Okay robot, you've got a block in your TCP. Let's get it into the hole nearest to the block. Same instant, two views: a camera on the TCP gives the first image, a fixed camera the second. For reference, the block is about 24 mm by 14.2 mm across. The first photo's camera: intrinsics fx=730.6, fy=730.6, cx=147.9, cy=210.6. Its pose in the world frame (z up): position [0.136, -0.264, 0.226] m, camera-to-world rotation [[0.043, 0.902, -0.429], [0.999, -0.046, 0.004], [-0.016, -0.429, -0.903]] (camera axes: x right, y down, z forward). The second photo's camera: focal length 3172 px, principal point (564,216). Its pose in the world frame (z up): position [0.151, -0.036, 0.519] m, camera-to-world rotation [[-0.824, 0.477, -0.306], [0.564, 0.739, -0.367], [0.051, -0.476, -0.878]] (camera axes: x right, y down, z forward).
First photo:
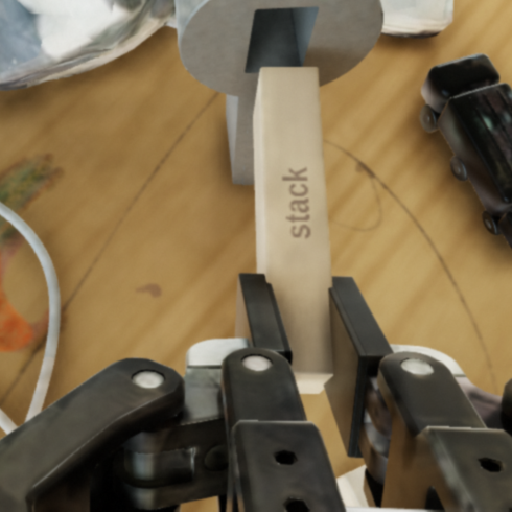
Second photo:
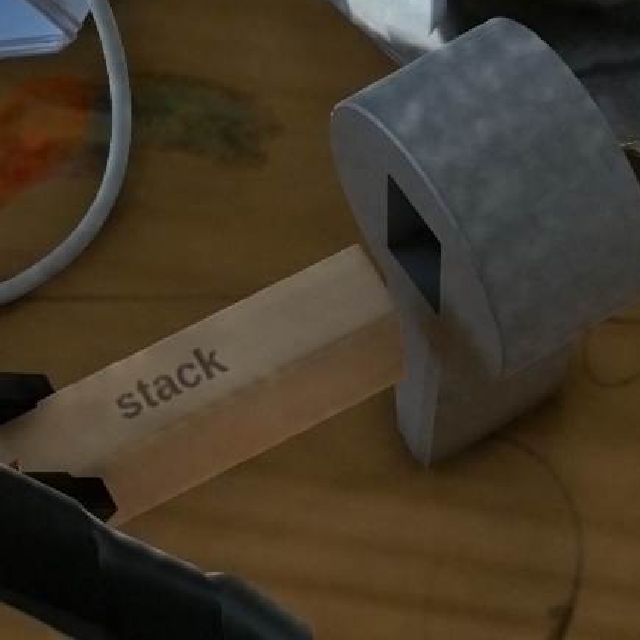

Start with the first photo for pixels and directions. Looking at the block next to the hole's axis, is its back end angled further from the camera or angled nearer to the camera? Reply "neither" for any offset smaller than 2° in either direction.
neither

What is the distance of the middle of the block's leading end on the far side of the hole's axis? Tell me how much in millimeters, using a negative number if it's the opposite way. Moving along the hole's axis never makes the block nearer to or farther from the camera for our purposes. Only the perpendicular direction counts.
12

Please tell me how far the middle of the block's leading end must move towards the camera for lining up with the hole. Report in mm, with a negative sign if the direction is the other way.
12

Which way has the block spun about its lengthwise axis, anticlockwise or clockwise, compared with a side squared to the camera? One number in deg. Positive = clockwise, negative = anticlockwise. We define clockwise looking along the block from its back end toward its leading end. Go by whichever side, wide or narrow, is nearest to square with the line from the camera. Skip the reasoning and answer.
8

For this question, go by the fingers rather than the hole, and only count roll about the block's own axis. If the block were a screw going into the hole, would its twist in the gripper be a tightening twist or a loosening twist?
It would be a loosening twist of 2 degrees.

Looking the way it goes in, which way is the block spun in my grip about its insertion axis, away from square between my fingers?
Counterclockwise
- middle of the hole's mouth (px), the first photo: (279,41)
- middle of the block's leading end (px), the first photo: (283,92)
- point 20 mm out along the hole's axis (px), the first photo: (289,109)
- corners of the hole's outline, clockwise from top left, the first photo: (254,9), (319,6), (301,70), (244,73)
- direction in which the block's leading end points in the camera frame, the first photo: [0.03, -0.92, 0.39]
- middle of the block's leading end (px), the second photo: (383,310)
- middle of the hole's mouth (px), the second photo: (413,245)
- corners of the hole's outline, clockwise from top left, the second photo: (387,171), (441,244), (439,317), (387,247)
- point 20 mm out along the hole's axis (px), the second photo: (305,307)
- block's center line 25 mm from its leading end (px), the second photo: (244,381)
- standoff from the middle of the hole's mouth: 7 mm
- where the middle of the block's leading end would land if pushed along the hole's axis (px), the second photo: (419,290)
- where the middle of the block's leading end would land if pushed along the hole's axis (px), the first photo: (280,70)

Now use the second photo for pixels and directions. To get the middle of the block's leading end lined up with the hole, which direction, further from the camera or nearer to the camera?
nearer

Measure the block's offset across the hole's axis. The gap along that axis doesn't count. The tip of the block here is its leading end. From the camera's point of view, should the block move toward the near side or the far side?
Toward the near side.

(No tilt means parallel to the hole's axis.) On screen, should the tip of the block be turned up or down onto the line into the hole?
up

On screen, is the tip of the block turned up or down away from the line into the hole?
down
